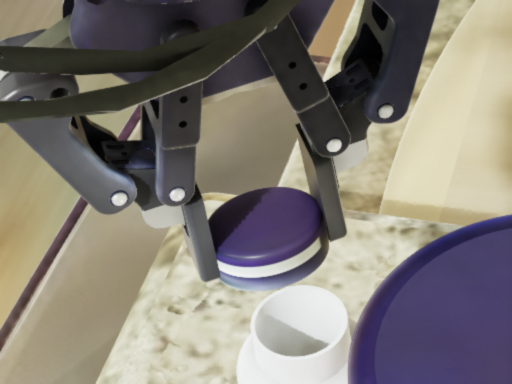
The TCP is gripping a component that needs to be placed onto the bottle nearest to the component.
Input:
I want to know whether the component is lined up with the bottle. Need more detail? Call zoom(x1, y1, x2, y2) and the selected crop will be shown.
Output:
zoom(180, 164, 400, 384)
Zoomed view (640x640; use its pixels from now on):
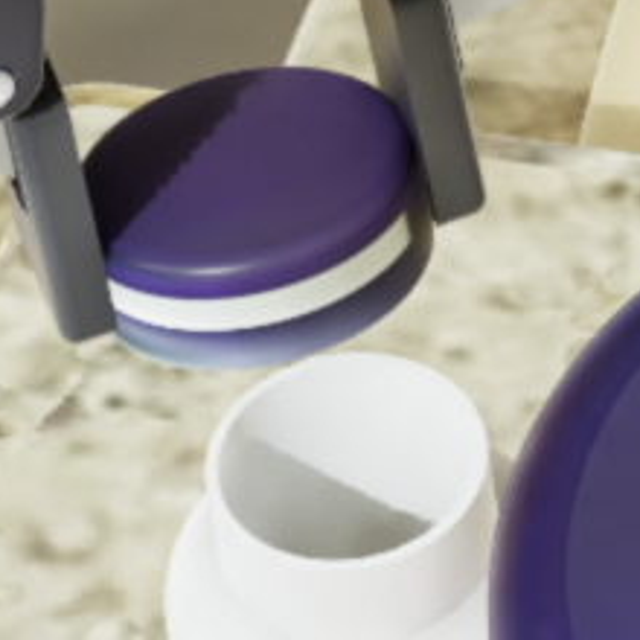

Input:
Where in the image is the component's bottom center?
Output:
(264, 264)

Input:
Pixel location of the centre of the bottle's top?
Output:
(345, 459)

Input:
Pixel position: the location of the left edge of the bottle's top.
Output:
(203, 484)

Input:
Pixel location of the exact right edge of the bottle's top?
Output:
(487, 433)

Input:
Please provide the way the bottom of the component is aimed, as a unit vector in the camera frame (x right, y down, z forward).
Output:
[0.20, 0.82, 0.54]

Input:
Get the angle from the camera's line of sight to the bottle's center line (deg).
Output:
40.9 degrees

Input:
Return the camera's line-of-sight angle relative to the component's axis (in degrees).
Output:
54.9 degrees

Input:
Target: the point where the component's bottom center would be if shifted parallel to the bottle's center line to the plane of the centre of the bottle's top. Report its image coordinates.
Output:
(298, 450)

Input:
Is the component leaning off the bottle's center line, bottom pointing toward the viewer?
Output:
yes

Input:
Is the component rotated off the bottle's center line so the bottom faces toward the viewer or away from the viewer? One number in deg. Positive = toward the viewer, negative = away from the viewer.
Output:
11.3

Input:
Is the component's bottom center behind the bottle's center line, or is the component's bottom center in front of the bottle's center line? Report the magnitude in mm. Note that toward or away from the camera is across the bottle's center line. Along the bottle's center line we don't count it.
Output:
behind, 2.6 mm

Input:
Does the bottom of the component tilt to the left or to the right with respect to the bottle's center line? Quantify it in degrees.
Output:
right, 3.0 degrees

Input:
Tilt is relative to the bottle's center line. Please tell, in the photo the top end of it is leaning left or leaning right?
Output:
left
